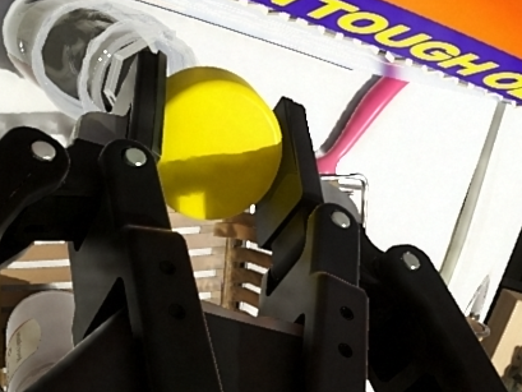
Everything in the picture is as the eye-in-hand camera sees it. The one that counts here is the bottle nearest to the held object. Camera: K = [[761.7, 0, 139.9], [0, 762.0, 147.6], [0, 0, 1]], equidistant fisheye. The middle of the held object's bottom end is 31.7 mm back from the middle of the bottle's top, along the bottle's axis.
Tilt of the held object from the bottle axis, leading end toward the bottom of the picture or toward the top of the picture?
Up
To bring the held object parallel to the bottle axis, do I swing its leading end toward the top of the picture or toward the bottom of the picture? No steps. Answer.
Down
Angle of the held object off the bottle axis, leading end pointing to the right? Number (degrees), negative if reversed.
3.2
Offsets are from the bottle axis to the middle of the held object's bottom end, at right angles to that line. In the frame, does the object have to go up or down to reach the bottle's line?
It has to go up in the frame.
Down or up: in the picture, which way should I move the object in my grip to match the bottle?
up
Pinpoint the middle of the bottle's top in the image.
x=159, y=88
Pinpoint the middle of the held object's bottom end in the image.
x=203, y=134
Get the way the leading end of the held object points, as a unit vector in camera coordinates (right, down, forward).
[-0.11, -0.30, 0.95]
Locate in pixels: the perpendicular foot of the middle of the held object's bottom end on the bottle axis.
x=184, y=101
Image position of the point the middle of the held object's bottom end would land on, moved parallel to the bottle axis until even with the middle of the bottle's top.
x=176, y=116
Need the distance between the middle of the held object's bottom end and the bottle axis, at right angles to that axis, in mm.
10
